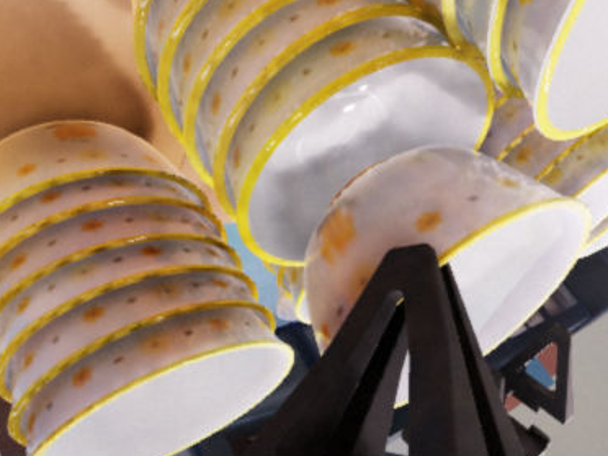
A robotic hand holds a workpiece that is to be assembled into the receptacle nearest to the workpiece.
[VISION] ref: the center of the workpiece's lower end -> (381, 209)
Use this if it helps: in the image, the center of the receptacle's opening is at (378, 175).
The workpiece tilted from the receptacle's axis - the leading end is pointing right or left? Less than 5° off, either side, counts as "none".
none
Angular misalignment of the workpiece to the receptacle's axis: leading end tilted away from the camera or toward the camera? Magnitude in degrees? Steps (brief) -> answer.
If it were straight, the workpiece would be seen about 64° from end-on
It's seen about 56° from end-on
Its back end leans 64 - 56 = 8° toward the camera, so its leading end points away from the camera
So: 8° away
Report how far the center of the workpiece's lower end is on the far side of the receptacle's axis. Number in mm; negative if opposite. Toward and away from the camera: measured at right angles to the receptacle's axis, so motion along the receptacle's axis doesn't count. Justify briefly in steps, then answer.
Leading end at (381, 209), receptacle at (378, 175)
Gap along the axis ≈ 6.4 mm
Pushed straight in, it lands at (373, 199)
Its miss has a component of 16.9 px away from the camera
Scale that way ≈ 1.11 px/mm
Offset = 16.9 / 1.11 = 15.2 mm
So: 15.2
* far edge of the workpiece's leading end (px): (402, 236)
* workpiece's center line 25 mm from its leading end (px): (412, 248)
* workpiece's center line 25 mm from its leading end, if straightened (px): (411, 253)
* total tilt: 9°
